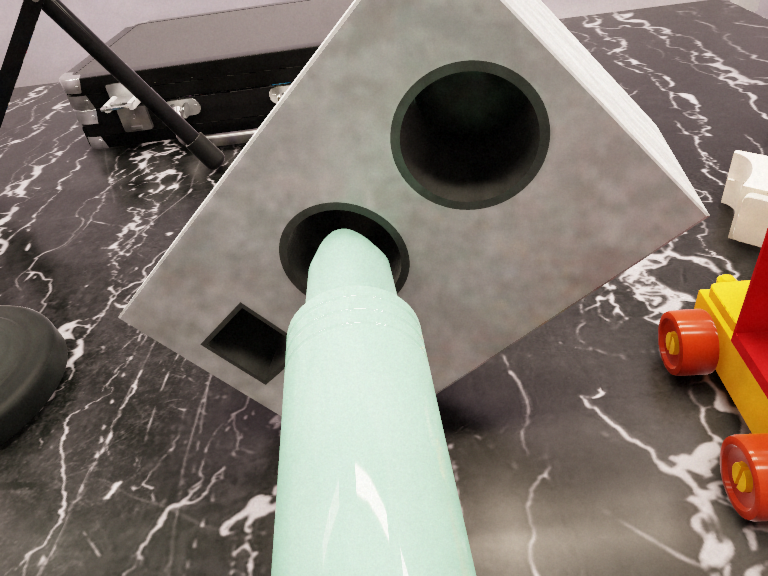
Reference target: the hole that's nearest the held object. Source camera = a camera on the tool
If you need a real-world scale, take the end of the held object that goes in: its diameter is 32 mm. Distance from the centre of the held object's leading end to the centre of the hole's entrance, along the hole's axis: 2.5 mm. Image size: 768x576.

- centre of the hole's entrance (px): [343, 260]
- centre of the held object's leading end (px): [347, 250]
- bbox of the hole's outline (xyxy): [287, 209, 401, 304]
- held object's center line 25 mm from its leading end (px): [352, 307]
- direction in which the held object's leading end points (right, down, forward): [-0.09, -0.63, 0.77]
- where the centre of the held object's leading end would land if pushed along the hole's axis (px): [349, 245]

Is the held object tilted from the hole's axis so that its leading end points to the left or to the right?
left

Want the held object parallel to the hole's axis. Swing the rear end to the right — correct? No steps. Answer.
no

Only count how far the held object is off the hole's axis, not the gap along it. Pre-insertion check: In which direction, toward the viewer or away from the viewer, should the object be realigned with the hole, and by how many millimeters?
Away from the viewer, 5.6 mm

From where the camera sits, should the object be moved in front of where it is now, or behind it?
behind

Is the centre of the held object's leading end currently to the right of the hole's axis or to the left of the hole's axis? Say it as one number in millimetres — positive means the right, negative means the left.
0.3
